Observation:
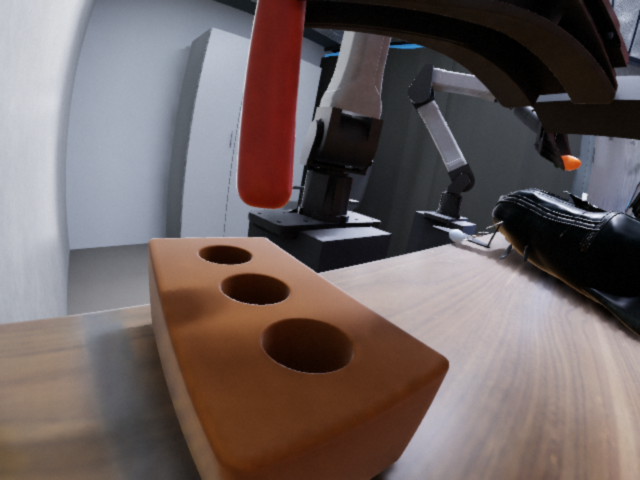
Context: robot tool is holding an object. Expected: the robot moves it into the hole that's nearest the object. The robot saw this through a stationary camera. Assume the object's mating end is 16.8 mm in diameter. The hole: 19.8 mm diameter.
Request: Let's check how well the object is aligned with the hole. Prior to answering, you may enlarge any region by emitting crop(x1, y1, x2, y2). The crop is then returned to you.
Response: crop(80, 0, 470, 390)
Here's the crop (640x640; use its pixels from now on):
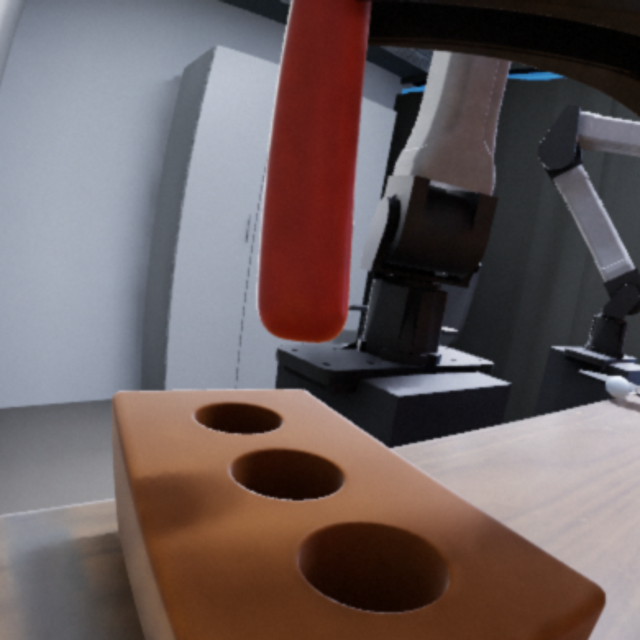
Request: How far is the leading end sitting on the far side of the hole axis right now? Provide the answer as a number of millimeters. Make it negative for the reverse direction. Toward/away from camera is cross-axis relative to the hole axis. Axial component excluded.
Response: 0.0
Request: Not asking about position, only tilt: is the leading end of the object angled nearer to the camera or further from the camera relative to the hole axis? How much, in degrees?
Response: Nearer, 1°
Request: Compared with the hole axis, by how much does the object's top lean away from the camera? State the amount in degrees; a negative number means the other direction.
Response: 1
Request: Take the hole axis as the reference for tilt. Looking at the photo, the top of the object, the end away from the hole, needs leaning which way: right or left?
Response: right
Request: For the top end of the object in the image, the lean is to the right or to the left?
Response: left
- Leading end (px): [302, 341]
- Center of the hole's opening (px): [287, 472]
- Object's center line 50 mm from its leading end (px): [337, 41]
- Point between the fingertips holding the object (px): [318, 6]
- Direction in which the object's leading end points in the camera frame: [-0.11, 0.96, 0.26]
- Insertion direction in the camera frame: [-0.17, 0.95, 0.26]
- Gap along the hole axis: 23.1 mm
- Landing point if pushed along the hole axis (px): [287, 472]
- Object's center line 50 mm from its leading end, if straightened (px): [356, 42]
